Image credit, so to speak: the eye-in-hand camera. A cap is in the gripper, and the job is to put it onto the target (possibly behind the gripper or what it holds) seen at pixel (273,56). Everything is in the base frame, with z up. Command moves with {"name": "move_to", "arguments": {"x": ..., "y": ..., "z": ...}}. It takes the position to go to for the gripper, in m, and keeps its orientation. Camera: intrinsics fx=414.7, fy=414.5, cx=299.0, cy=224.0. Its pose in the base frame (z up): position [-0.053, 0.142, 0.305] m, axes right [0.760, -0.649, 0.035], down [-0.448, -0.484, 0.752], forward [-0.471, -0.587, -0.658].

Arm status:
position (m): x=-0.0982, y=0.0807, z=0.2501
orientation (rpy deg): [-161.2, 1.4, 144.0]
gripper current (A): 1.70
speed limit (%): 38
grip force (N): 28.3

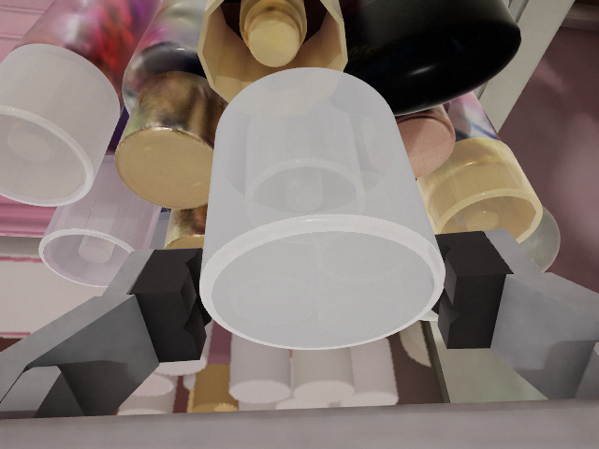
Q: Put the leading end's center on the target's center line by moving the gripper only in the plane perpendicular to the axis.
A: {"name": "move_to", "arguments": {"x": -0.0961, "y": 0.0963, "z": 0.2501}}
